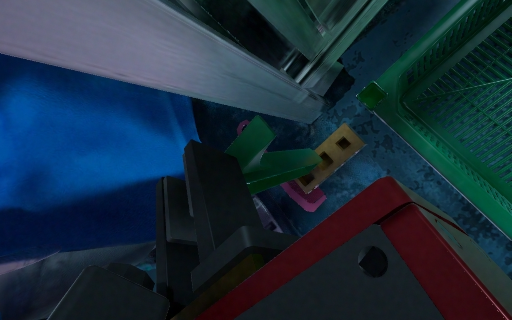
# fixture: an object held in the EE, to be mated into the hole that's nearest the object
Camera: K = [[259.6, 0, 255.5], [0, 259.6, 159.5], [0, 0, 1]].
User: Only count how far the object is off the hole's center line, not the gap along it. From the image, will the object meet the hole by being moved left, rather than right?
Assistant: No
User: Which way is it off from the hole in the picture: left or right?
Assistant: Left
